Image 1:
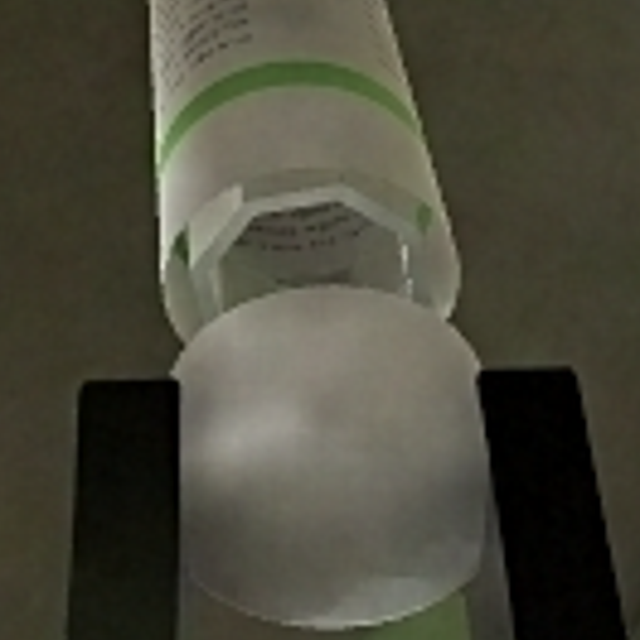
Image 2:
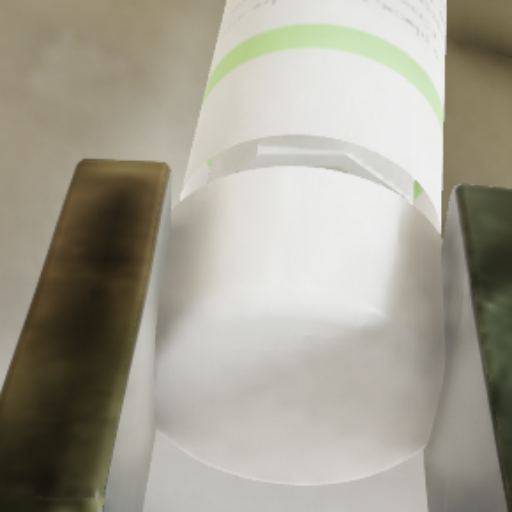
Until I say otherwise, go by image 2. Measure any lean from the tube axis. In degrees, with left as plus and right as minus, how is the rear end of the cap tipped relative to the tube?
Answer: -2°

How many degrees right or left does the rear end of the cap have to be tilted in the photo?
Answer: 2° left.

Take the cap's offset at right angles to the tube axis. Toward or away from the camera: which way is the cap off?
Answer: Toward the camera
